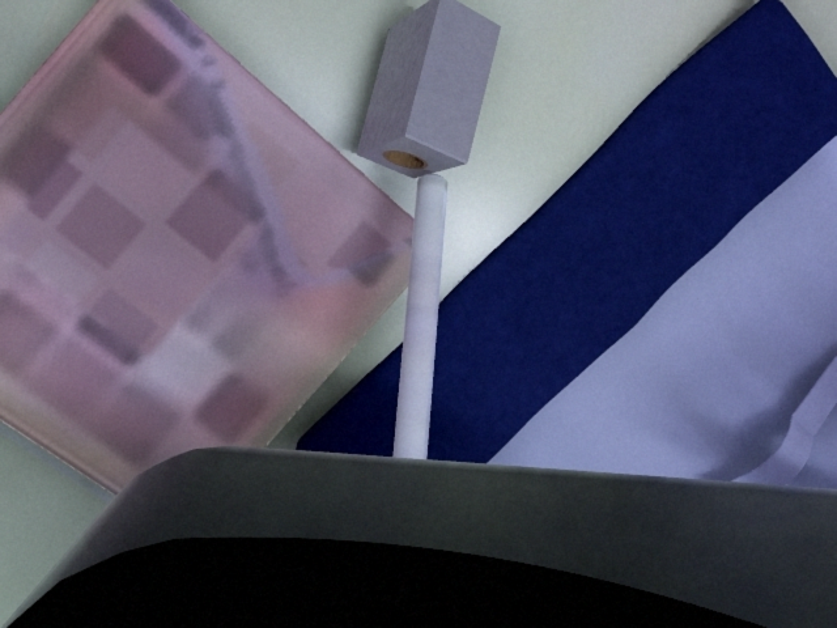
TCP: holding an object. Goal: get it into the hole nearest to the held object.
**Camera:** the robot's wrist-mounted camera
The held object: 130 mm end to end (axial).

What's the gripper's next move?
Swing the object's tail end 8.3 deg to the left and 8.8 deg further from the camera, pivoting on its leading end. Shift the object 7.6 mm to the left and 0.8 mm further from the camera. Then push it straight in.
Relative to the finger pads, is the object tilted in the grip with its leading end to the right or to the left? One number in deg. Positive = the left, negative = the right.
-1.0
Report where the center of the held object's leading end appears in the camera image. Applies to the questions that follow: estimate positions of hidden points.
(433, 178)
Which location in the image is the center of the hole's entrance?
(405, 160)
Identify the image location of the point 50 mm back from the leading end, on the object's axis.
(415, 384)
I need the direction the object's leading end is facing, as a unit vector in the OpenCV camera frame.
[0.08, -0.96, 0.25]
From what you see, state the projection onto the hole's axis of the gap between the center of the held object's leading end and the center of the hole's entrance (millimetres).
2.8 mm
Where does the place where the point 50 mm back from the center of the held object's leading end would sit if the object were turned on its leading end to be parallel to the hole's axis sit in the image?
(382, 381)
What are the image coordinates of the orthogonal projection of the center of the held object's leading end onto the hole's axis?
(402, 171)
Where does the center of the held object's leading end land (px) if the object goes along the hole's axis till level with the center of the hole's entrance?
(435, 167)
